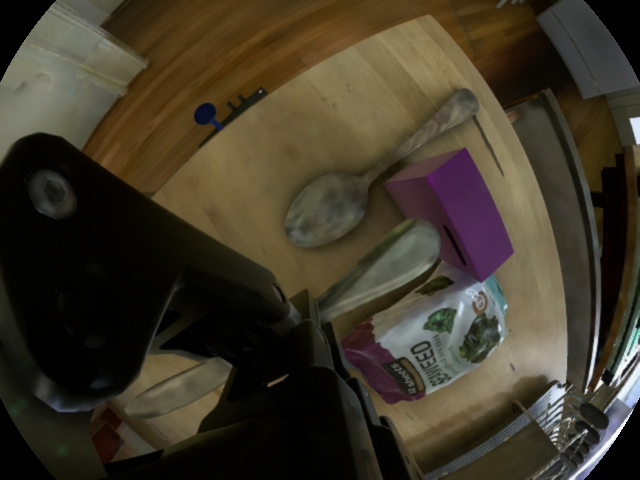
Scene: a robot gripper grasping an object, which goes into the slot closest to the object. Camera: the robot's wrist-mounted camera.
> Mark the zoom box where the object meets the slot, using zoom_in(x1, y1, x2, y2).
zoom_in(260, 110, 500, 350)
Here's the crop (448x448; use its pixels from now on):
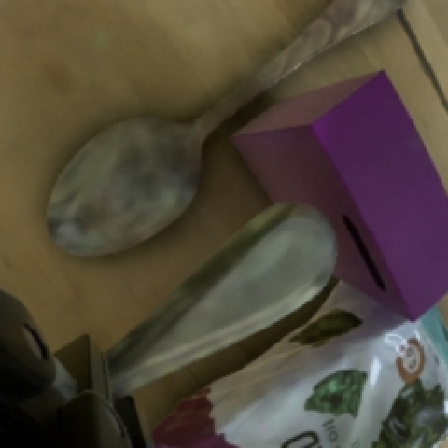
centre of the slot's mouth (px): (365, 254)
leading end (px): (330, 224)
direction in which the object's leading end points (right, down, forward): [0.82, -0.57, -0.03]
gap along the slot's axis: 6.4 mm
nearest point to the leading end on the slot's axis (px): (348, 268)
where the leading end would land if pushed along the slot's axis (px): (348, 209)
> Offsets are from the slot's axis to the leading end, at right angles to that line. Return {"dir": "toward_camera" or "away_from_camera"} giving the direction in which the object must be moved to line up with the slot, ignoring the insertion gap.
{"dir": "away_from_camera"}
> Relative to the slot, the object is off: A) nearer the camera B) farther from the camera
A
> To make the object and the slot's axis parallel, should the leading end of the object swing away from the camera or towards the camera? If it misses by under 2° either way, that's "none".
towards
